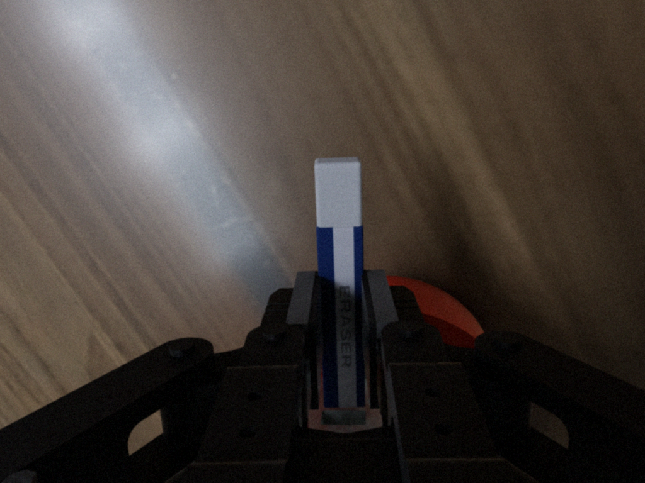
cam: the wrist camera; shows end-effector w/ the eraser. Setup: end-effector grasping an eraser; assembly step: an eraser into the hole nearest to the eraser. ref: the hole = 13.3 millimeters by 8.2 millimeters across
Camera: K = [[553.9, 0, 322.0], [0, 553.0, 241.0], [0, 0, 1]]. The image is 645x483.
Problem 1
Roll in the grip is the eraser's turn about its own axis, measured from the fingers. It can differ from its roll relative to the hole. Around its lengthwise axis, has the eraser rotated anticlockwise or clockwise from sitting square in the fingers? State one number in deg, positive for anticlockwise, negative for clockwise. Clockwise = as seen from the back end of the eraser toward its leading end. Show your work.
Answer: Across its leading end, its midline runs from [324, 400] to [364, 400]
Square in the fingers, that would run from [324, 400] to [364, 400]
So it's rolled about 0°
So: 0

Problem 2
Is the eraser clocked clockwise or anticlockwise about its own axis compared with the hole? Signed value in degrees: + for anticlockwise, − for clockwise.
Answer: +4

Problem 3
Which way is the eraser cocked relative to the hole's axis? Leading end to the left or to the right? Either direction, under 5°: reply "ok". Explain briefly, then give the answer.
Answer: Leading end at [344, 400]
50 mm back along its center line: [340, 249]
If it were straight, that would be at [338, 241]
The difference has a component of 1.3 px to the right
At about 3.58 px/mm, that's 1.3 / 3.58 = 0.4 mm
Its back end leans asin(0.4 / 50) = 0° that way
So: ok

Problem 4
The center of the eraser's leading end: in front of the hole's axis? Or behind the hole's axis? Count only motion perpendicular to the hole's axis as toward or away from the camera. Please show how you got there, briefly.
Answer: Leading end at [344, 400], hole at [343, 417]
Gap along the axis ≈ 3.3 mm
Pushed straight in, it lands at [344, 410]
Its miss has a component of 7.0 px away from the viewer
Scale that way ≈ 1.73 px/mm
Offset = 7.0 / 1.73 = 4.0 mm
So: behind

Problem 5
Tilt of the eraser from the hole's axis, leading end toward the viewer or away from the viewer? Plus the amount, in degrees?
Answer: away, 9°

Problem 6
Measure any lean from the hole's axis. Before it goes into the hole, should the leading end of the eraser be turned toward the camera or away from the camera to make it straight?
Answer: toward

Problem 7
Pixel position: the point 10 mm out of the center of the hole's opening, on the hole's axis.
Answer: [342, 386]

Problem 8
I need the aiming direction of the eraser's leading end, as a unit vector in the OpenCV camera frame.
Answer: [0.04, 0.93, 0.37]
